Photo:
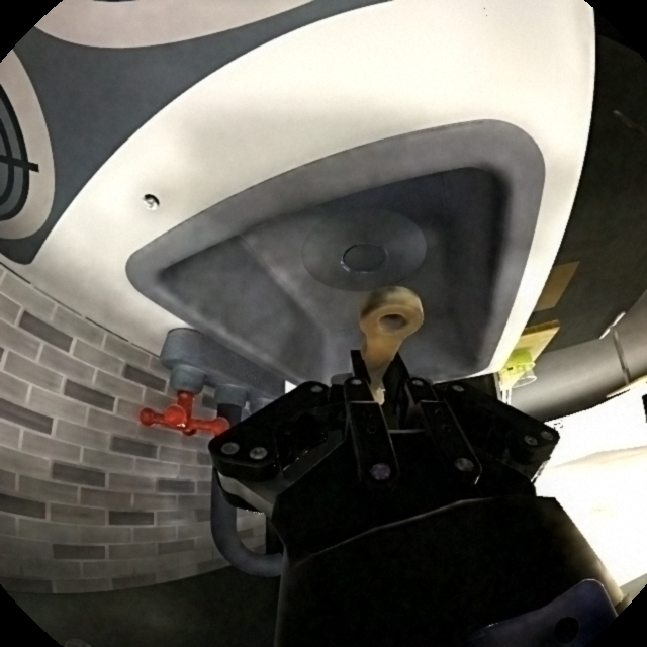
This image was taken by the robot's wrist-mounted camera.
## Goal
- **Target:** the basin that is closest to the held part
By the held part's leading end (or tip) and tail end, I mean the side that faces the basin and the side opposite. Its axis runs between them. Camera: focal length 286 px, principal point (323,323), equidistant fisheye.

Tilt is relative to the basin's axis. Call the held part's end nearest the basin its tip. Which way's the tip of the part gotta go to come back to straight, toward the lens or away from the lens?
Toward
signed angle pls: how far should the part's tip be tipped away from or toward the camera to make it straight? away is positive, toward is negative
-8°
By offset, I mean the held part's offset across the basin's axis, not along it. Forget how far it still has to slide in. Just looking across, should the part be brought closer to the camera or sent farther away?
closer
